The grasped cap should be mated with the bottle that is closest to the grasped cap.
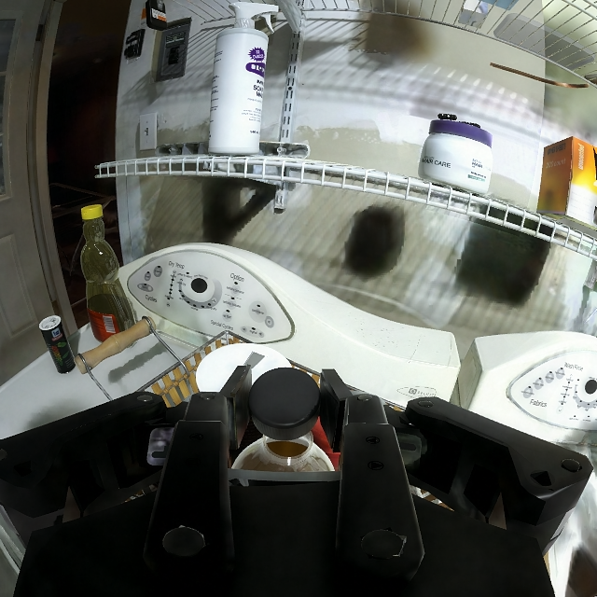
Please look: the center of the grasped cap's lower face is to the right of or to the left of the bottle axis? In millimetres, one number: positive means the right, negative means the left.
-3

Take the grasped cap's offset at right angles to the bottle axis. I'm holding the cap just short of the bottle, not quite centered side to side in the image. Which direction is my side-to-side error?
Leftward.

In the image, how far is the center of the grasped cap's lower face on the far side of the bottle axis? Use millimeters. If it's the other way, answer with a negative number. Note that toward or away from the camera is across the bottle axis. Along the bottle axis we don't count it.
-5

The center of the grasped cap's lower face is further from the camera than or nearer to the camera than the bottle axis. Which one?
Nearer

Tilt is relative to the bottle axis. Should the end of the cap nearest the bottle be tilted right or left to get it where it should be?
left

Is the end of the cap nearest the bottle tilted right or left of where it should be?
right

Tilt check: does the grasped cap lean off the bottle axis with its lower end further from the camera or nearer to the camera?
Further

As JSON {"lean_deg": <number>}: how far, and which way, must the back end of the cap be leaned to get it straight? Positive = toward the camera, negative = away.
{"lean_deg": -12}

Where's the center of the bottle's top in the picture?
(287, 437)

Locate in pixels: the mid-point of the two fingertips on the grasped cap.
(285, 388)

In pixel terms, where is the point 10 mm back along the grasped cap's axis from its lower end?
(285, 398)

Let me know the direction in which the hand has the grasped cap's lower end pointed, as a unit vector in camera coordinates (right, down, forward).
[-0.03, 0.77, 0.64]

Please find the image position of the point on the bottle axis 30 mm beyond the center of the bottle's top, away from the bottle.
(293, 400)

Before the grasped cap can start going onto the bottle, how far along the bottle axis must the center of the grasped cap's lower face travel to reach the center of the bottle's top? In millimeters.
28 mm

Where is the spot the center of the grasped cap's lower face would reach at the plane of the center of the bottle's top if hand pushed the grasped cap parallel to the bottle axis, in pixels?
(281, 444)

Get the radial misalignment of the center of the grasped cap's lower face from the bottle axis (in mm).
5
